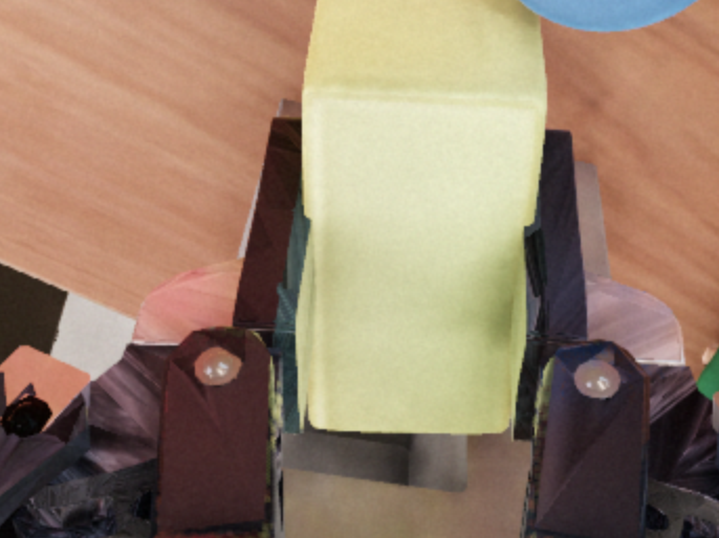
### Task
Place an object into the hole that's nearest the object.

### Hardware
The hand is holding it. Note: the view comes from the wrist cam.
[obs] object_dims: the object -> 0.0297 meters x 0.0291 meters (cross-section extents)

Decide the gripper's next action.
Swing the object's tail end 14.4° to the right, pivoting on its leading end. Move the object 0.0031 m to the left and 0.0013 m toward the viewer. Then slide it straight in.

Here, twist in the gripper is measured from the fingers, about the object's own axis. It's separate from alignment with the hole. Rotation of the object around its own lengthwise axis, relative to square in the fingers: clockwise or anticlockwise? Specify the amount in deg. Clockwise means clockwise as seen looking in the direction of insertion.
anticlockwise, 0.7°

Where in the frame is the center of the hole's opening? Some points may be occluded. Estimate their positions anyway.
(375, 392)

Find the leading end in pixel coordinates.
(412, 357)

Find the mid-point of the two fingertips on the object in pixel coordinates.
(423, 169)

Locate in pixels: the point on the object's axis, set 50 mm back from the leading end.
(425, 94)

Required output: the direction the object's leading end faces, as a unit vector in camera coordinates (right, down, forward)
[-0.07, 0.83, 0.55]

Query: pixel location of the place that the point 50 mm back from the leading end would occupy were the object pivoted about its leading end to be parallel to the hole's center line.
(514, 128)
